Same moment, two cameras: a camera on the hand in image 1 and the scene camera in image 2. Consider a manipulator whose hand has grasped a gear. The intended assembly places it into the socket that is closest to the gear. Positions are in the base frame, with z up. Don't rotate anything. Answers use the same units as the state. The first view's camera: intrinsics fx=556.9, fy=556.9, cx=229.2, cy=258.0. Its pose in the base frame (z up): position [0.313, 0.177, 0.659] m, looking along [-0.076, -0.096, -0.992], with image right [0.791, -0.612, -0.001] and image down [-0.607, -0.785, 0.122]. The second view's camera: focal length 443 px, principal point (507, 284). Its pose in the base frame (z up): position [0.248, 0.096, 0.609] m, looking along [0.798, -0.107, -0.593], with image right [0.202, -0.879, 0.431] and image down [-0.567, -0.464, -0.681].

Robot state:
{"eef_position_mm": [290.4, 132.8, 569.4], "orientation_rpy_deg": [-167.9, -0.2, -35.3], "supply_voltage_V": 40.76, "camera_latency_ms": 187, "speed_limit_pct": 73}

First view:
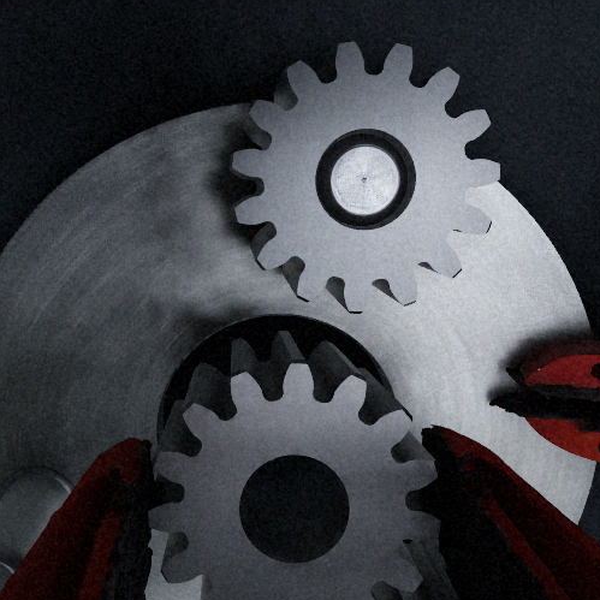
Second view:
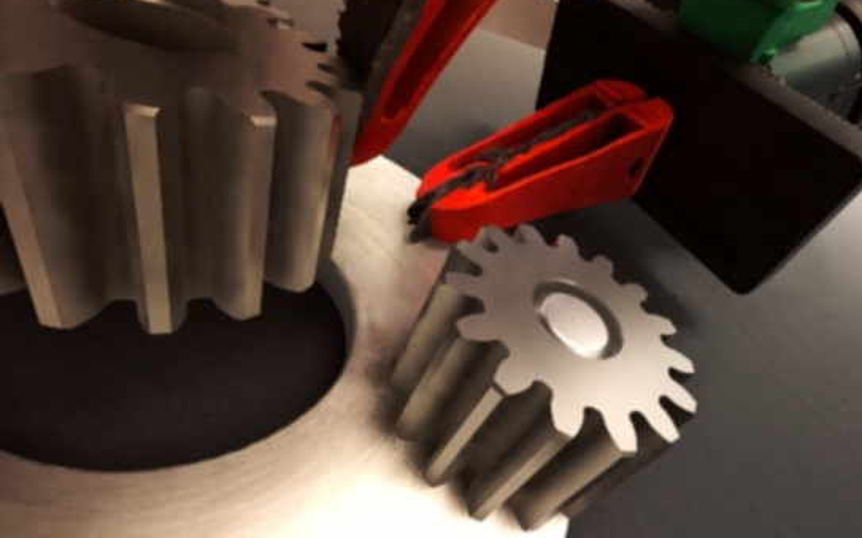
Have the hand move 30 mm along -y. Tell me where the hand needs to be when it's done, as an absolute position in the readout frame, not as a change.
[290.4, 102.8, 569.4]

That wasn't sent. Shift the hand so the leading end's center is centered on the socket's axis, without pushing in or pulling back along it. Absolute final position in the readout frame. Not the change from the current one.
[288.6, 129.1, 569.4]
